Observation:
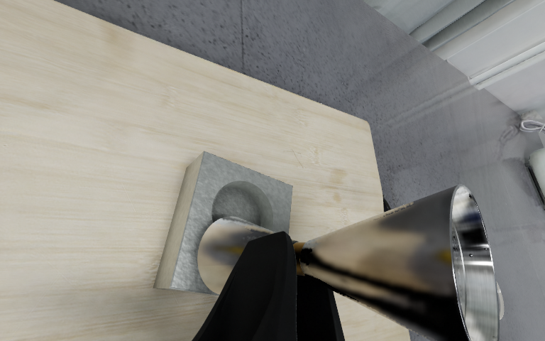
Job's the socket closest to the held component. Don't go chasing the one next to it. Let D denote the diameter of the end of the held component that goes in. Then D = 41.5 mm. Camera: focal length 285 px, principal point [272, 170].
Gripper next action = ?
Tilt the held component's back end 9° toward the top of the picture and 8° to the near side, pivoting on its leading end. Shift the held component 19.8 mm toward the top of the picture and 18.9 mm to the far side. Then push it straight in.
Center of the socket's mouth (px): [244, 214]
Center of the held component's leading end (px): [230, 254]
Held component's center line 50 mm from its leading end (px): [301, 258]
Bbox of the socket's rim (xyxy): [211, 180, 273, 250]
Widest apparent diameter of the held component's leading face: 79 px
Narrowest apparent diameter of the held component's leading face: 61 px
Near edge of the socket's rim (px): [212, 222]
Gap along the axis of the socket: 6.1 mm
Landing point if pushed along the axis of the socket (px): [225, 255]
